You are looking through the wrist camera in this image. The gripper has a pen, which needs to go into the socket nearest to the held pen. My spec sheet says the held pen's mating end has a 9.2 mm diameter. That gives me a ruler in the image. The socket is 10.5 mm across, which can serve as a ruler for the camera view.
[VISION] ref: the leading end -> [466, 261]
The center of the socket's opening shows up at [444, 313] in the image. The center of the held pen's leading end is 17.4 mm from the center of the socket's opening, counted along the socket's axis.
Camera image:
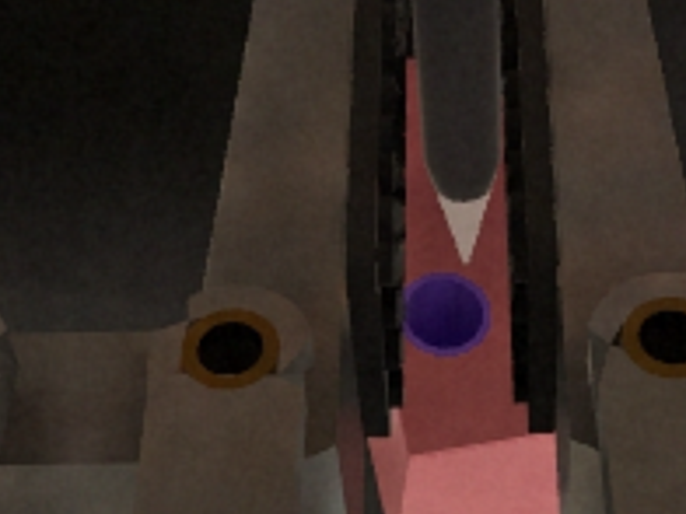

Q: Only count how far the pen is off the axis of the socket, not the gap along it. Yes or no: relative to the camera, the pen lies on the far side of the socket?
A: No
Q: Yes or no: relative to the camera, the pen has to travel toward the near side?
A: No
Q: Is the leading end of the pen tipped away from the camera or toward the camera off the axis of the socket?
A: toward
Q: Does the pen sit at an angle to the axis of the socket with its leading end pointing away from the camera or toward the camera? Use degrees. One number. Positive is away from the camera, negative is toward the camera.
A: -8.8
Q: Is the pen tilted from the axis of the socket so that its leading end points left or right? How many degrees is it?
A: right, 7.7 deg
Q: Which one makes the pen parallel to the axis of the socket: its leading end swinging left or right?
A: left
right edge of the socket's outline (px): [483, 320]
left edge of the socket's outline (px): [404, 306]
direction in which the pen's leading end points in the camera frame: [0.06, 0.68, 0.73]
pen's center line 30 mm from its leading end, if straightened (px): [490, 126]
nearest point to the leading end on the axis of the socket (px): [455, 247]
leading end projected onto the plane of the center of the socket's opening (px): [454, 327]
